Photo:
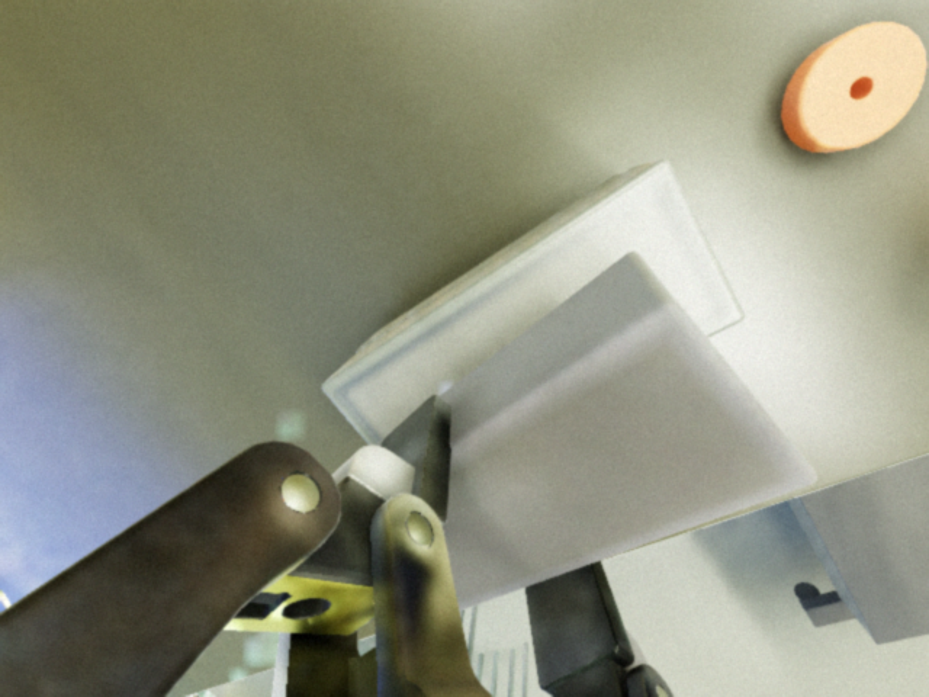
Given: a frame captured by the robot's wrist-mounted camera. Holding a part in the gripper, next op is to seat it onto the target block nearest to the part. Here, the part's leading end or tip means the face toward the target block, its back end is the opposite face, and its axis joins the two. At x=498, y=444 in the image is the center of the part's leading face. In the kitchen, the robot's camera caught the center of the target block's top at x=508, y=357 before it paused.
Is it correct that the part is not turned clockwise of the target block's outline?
Yes

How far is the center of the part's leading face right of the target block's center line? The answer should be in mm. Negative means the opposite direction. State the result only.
0

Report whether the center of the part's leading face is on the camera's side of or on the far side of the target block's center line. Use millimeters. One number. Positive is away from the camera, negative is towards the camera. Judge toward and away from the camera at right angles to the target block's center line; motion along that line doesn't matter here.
+25

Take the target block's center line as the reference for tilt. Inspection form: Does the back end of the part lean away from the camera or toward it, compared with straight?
The back end leans 10° away from the camera.

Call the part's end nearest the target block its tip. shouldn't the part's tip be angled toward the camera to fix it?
no

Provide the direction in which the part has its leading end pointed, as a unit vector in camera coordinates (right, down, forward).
[0.15, -0.51, 0.85]

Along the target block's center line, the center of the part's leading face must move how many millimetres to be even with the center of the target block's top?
11 mm

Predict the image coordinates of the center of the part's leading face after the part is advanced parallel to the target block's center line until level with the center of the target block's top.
x=500, y=425
